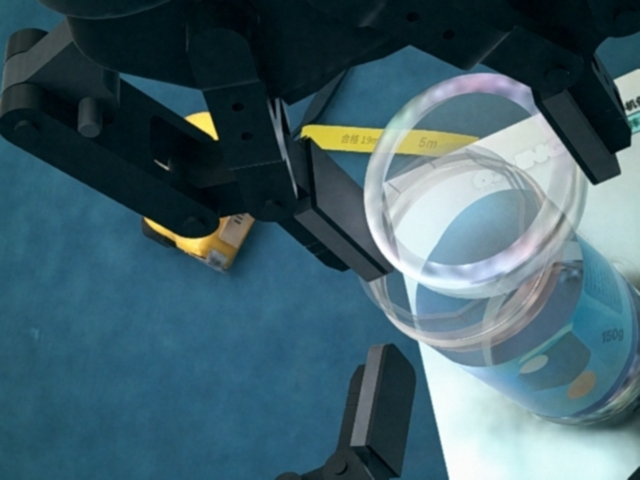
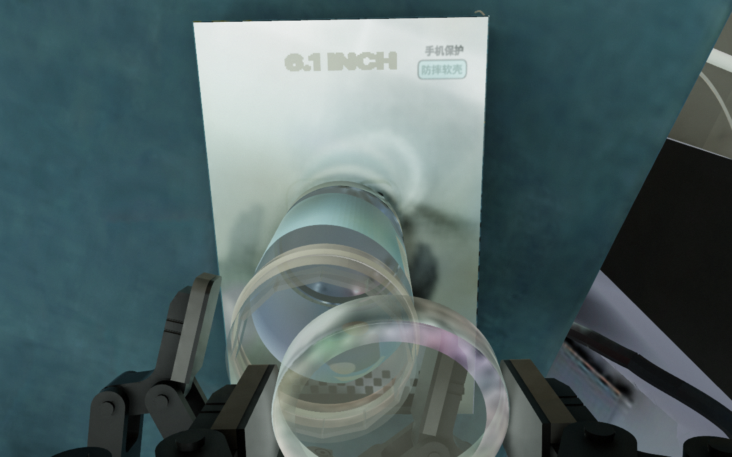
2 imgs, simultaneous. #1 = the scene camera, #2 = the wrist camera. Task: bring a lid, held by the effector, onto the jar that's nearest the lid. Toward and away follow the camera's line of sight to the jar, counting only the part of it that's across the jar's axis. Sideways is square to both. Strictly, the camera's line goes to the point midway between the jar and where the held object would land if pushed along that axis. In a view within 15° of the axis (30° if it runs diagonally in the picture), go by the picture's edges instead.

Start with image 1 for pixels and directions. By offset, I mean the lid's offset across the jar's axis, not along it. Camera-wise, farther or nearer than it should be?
Nearer
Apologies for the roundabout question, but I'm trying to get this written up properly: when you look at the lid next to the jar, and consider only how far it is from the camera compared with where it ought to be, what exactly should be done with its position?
Move it farther from the camera
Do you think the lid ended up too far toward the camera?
Yes
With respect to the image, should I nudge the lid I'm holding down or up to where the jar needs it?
down
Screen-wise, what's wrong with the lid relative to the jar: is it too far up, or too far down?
It's too far up on the screen.
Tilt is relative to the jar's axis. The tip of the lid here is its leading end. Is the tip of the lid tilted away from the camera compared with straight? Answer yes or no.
yes
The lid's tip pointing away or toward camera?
away
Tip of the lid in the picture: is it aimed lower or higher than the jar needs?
higher
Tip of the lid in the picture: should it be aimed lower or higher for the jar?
lower
